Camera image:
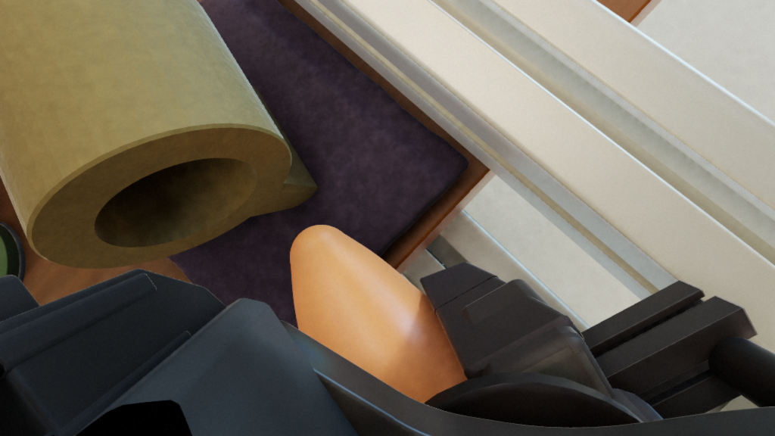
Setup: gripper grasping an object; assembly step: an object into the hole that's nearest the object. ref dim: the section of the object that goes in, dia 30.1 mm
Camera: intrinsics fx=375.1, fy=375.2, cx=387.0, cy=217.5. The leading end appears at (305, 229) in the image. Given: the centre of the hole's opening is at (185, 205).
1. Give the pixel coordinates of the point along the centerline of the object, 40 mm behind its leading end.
(397, 378)

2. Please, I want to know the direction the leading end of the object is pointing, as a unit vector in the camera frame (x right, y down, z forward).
[-0.55, -0.82, 0.17]

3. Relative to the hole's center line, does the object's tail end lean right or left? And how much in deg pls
Right, 1°

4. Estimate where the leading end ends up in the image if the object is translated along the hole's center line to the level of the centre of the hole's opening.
(267, 164)

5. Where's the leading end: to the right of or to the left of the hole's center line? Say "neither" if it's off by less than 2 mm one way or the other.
Right

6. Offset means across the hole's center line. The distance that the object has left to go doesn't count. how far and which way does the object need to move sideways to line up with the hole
21.0 mm left

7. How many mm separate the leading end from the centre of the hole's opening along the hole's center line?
19.7 mm
